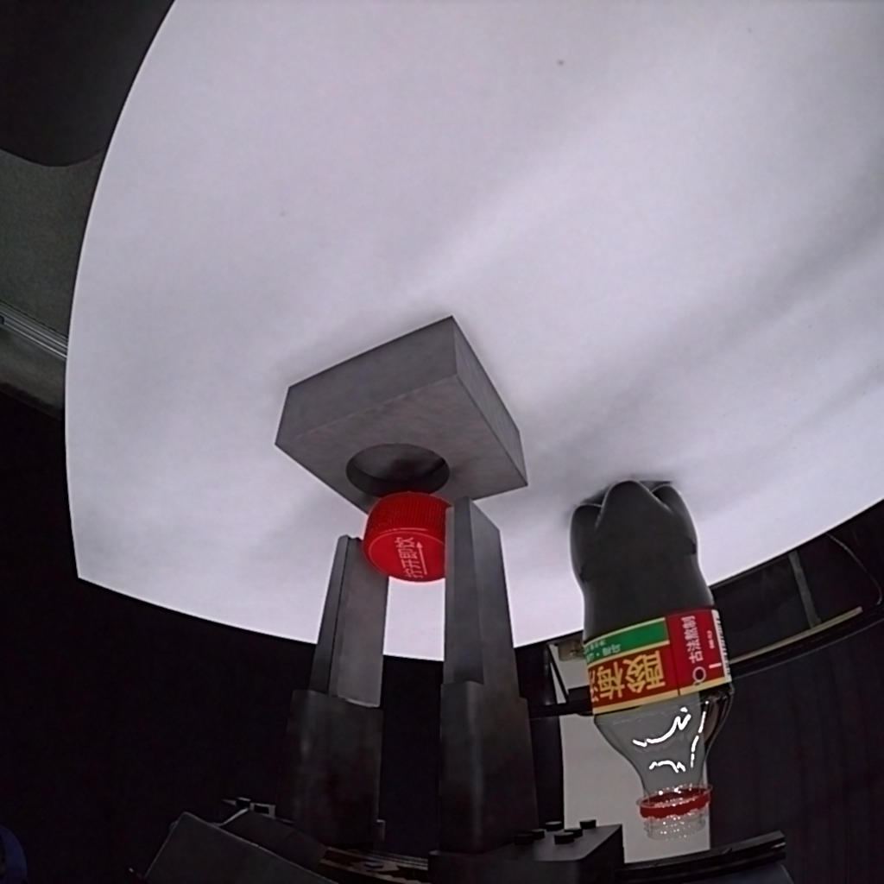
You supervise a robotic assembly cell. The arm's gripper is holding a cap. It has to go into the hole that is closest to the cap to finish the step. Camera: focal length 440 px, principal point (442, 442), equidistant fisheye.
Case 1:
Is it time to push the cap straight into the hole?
Not yet. Tilt the cap's tail end 8° right and 13° to the far side, pivoting on its leading end. Move the cap 5.9 mm left and 8.0 mm to the near side. Then push it straight in.
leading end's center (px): (416, 524)
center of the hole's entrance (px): (397, 474)
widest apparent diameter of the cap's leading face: 98 px
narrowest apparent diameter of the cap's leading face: 61 px
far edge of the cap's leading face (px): (414, 552)
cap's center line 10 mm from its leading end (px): (412, 551)
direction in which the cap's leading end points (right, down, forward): [0.08, -0.64, 0.76]
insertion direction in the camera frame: [-0.03, -0.80, 0.60]
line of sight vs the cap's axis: 51°
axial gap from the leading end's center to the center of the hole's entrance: 13.0 mm
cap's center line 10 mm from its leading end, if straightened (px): (417, 555)
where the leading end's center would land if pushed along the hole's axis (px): (416, 488)
